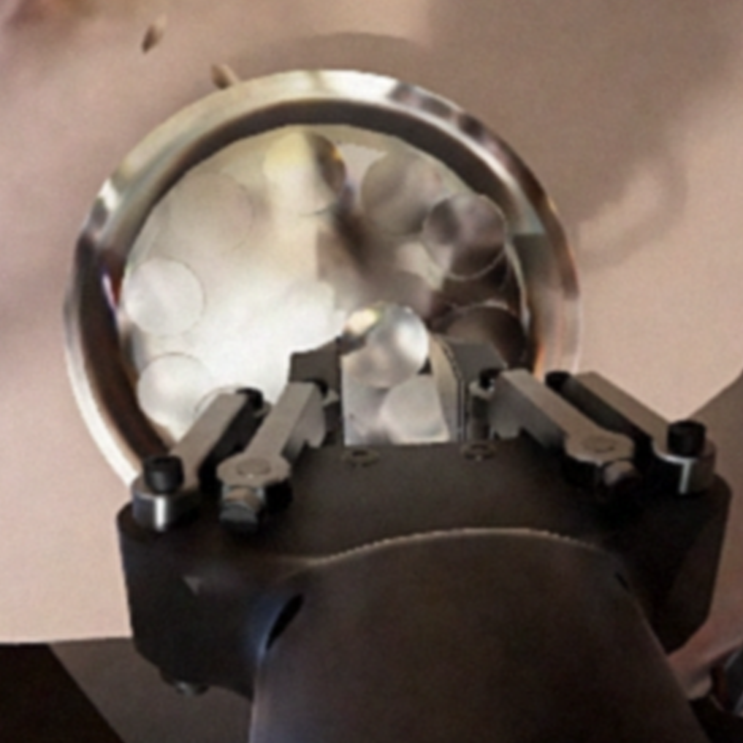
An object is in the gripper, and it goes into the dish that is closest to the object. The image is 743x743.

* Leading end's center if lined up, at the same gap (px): [323, 340]

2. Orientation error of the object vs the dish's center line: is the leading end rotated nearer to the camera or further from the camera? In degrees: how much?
Hard to tell from this view: somewhere between 14° nearer and 15° further. I'd look again from closer, or from another side.

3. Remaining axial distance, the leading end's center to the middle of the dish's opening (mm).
Unclear from nearly end-on: about 0 to 15 mm. A side view would settle it.
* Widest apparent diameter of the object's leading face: 90 px
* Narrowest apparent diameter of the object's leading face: 83 px
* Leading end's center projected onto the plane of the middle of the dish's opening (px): [383, 343]

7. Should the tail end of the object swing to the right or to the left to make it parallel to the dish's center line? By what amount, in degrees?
Unclear from this view: probably between 17° left and 11° right. A closer look or another angle would help.
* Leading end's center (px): [383, 344]
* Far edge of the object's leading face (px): [390, 385]
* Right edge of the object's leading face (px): [428, 336]
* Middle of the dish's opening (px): [323, 339]

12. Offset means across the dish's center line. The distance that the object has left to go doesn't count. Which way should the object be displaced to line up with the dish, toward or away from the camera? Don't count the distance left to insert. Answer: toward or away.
toward

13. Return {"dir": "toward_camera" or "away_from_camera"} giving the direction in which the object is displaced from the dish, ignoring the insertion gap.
{"dir": "away_from_camera"}
